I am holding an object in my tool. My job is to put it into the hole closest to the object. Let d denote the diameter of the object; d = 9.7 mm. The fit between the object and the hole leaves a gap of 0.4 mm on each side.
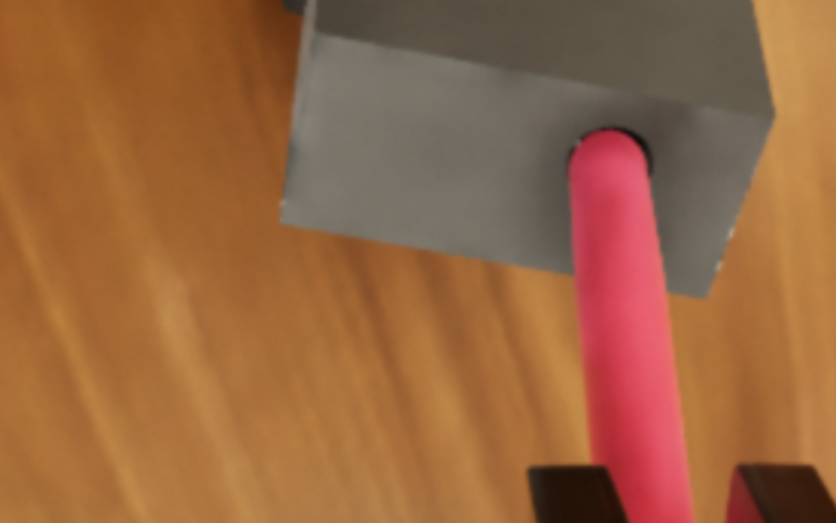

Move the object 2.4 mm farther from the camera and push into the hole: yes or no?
Yes. It's already straight, so go ahead.
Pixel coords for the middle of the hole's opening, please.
[609, 166]
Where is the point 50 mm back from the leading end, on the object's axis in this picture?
[633, 413]
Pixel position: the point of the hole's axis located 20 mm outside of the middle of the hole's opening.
[617, 262]
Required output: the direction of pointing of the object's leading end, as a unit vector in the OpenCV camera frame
[0.03, -0.73, 0.68]
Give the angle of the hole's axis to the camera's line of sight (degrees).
32°
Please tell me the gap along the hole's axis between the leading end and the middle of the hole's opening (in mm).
1.3 mm
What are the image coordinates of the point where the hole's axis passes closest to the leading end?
[609, 172]
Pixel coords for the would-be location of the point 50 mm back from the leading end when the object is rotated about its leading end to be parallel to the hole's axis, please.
[629, 420]
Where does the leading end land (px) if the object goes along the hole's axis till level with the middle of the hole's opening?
[605, 149]
